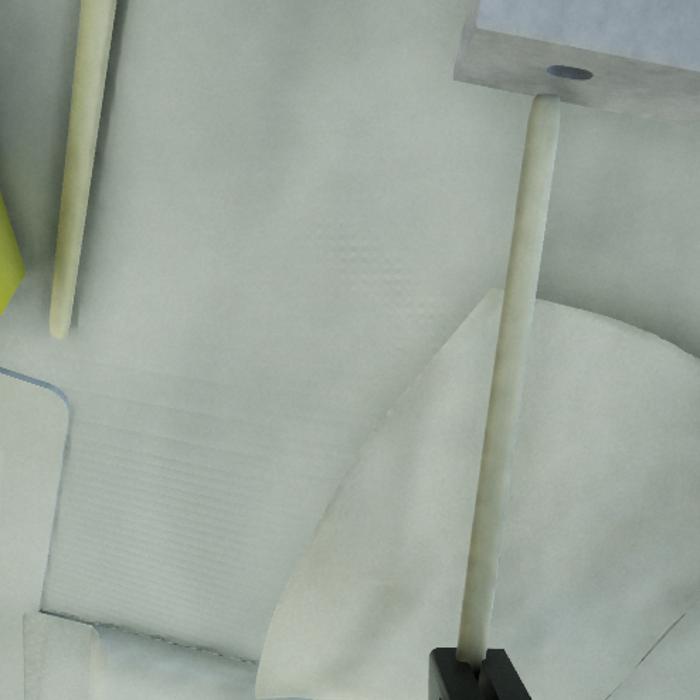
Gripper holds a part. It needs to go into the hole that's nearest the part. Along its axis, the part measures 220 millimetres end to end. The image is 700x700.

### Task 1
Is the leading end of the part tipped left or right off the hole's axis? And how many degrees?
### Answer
Left, 7°
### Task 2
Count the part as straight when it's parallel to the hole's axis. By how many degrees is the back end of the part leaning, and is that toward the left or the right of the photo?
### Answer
7°, toward the right.
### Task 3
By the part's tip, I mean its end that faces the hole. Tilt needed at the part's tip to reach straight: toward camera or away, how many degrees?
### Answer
Away, 14°
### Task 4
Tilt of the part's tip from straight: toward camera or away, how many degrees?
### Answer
Toward, 14°
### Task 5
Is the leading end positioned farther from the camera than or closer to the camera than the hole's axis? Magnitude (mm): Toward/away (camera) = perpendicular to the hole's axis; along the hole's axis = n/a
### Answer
Farther, 4.5 mm
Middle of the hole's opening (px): [569, 72]
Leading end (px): [547, 94]
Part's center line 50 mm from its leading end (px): [500, 445]
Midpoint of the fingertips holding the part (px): [463, 688]
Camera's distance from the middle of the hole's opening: 12.8 cm
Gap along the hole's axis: 1.7 mm
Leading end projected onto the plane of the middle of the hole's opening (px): [550, 79]
